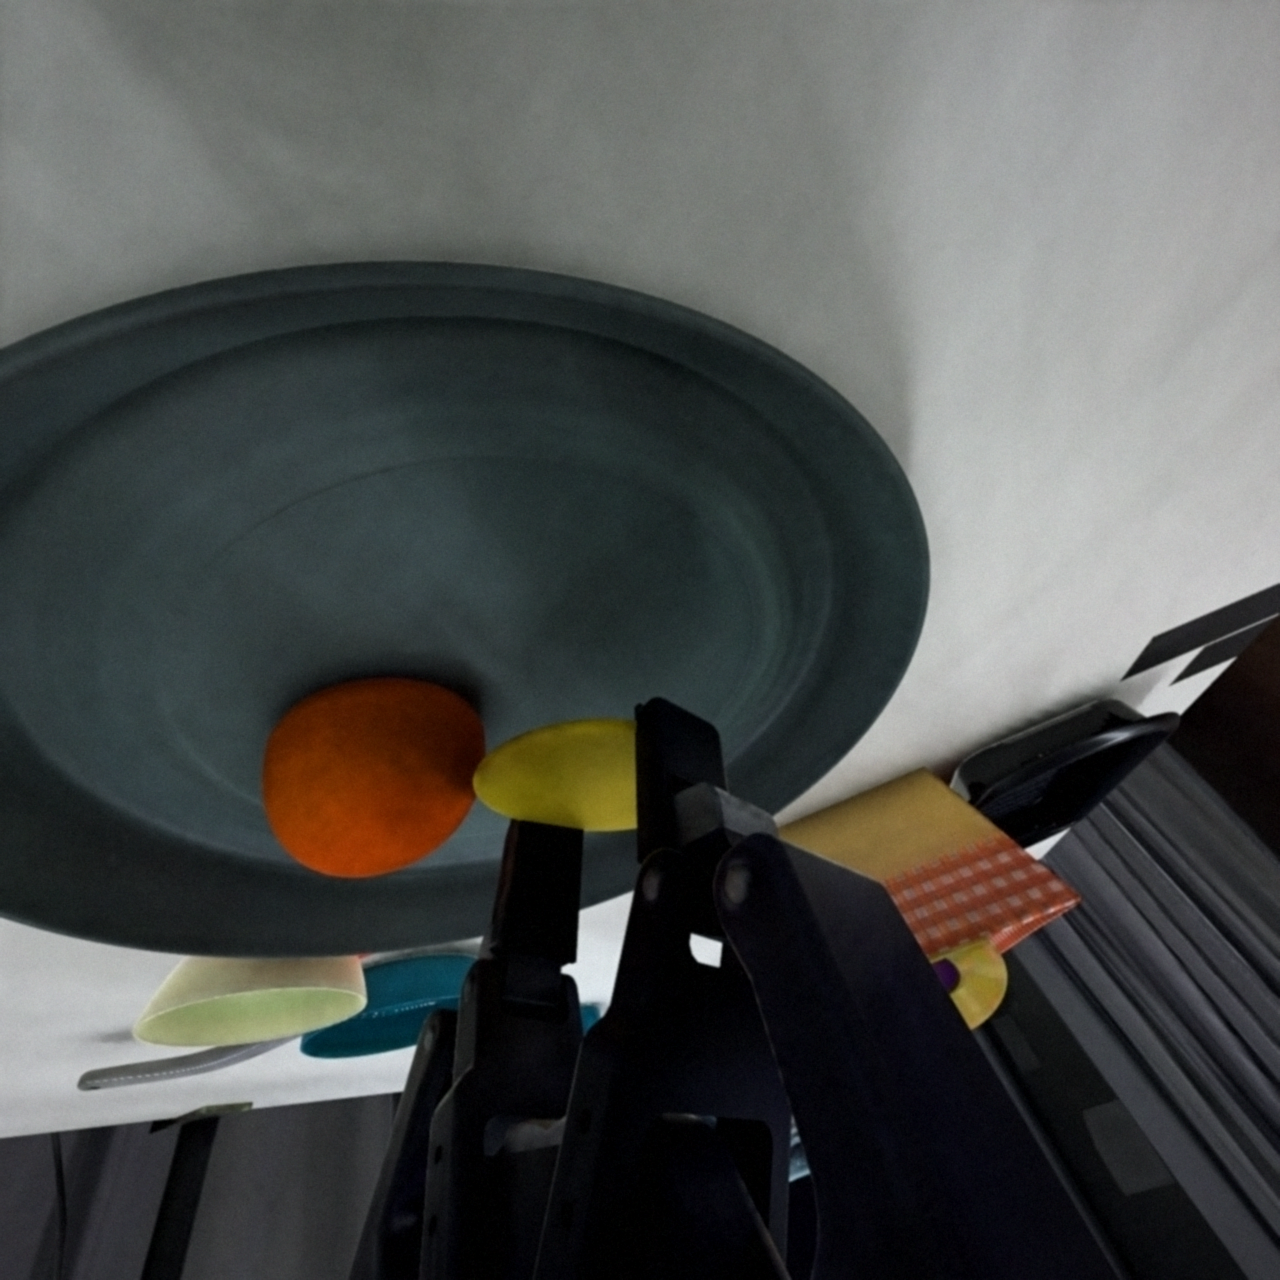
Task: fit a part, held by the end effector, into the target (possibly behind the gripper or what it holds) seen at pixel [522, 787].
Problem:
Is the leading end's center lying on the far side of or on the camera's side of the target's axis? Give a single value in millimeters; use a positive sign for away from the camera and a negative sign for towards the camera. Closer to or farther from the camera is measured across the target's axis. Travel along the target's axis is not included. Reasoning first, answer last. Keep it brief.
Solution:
Leading end at [608, 776], target at [522, 787]
Gap along the axis ≈ 9.9 mm
Pushed straight in, it lands at [600, 745]
Its miss has a component of 21.4 px towards the camera
Scale that way ≈ 1.81 px/mm
Offset = 21.4 / 1.81 = 11.8 mm
=> -11.8

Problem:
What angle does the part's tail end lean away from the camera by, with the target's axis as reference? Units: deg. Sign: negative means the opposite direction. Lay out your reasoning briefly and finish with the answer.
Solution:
Leading end at [608, 776]
10 mm back along its center line: [612, 812]
If it were straight, that would be at [618, 810]
The difference has a component of 0.9 px away from the camera
At about 1.73 px/mm, that's 0.9 / 1.73 = 0.5 mm
Its tail end leans asin(0.5 / 10) = 3° that way, so its leading end points towards the camera
=> +3

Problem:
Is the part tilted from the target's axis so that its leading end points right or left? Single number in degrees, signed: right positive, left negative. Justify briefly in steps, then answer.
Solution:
Leading end at [608, 776]
10 mm back along its center line: [612, 812]
If it were straight, that would be at [618, 810]
The difference has a component of 6.5 px left
At about 3.93 px/mm, that's 6.5 / 3.93 = 1.7 mm
Its tail end leans asin(1.7 / 10) = 10° that way, so its leading end points right
=> +10

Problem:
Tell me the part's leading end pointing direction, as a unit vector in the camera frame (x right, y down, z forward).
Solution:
[-0.12, -0.76, 0.63]

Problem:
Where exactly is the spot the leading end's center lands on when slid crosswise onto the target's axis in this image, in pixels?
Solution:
[527, 819]
